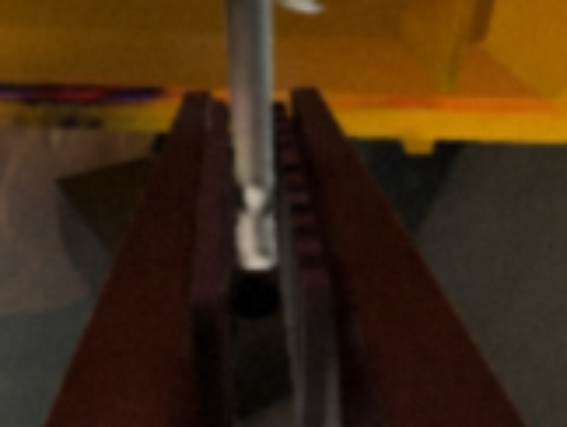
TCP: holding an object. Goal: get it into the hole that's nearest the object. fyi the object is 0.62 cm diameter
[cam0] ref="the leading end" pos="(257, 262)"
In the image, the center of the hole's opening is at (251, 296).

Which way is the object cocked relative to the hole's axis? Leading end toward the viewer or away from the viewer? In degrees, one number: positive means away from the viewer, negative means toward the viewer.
-10.8
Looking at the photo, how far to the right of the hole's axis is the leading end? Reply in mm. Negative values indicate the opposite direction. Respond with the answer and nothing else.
0.7
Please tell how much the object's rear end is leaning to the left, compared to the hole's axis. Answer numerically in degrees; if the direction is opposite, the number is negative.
4.5
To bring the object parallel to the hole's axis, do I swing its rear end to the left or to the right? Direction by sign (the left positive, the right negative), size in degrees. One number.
-4.5
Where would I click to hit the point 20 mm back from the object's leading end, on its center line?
(252, 136)
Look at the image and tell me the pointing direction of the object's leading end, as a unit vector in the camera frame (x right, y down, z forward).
[0.04, 0.96, 0.27]
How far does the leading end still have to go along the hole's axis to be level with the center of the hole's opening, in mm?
7.2 mm
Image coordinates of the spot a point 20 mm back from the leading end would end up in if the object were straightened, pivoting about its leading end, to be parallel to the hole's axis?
(263, 145)
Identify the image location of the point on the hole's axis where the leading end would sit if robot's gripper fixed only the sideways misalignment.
(253, 261)
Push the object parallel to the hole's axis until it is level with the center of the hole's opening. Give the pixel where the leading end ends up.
(255, 297)
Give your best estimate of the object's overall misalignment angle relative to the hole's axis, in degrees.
11.7
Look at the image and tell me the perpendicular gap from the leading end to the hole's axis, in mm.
0.7
